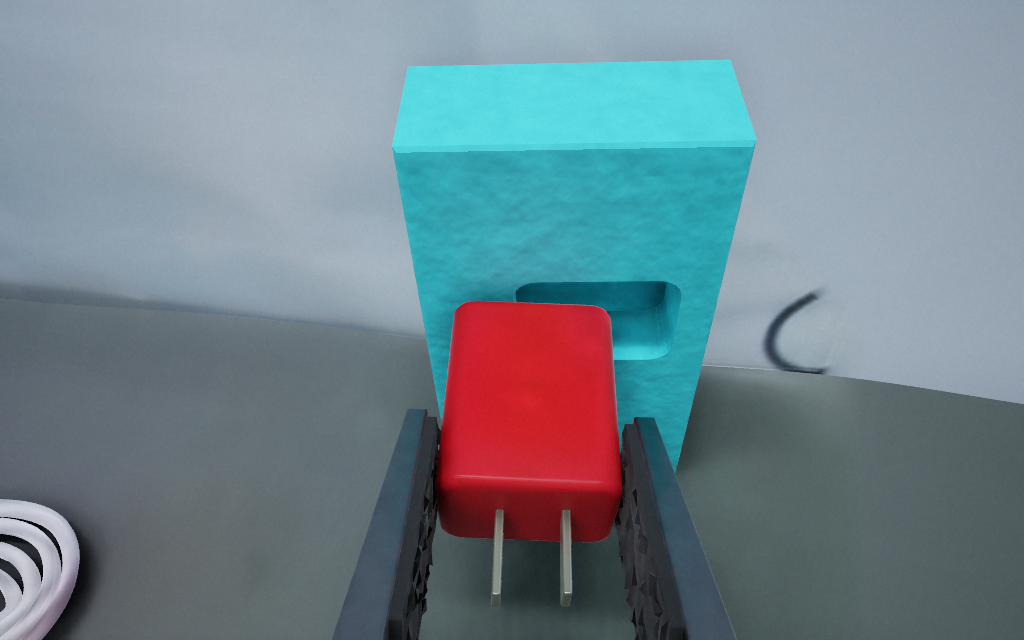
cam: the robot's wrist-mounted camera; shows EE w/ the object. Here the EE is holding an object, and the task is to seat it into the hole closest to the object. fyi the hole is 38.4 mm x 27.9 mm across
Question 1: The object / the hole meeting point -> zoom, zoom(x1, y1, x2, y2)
zoom(270, 120, 790, 640)
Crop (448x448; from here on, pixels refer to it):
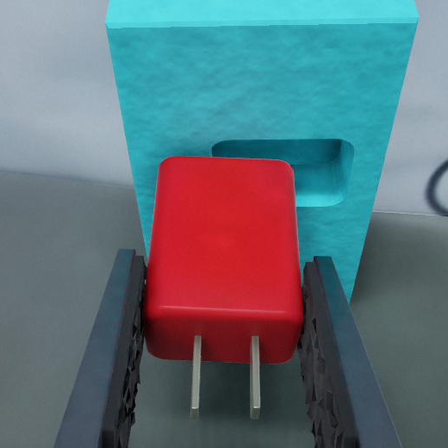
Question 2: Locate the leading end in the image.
(224, 185)
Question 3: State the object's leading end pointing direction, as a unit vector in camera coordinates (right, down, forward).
[0.03, -0.76, 0.65]
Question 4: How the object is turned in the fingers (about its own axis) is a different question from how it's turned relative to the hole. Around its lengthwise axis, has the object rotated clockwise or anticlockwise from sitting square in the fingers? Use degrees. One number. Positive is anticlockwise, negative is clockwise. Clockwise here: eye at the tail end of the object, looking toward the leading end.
1
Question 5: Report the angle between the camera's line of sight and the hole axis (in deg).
49
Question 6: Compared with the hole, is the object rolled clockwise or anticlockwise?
clockwise
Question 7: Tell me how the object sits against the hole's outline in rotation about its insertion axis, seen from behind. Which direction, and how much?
Clockwise, 3 degrees
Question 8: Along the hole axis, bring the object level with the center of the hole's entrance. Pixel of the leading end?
(224, 180)
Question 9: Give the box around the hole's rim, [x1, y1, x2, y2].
[208, 138, 357, 207]
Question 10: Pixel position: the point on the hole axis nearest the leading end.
(280, 180)
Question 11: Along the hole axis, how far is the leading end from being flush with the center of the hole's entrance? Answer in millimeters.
1.9 mm
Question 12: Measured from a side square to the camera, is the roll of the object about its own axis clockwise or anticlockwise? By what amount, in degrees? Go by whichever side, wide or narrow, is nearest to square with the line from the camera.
1 degree clockwise
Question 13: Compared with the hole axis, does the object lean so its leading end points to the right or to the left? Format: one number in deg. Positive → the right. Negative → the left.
1
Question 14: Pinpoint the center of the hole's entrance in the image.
(280, 174)
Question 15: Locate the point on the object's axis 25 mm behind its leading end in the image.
(223, 262)
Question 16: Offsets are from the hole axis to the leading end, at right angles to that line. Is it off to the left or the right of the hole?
left
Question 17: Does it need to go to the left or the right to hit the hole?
right
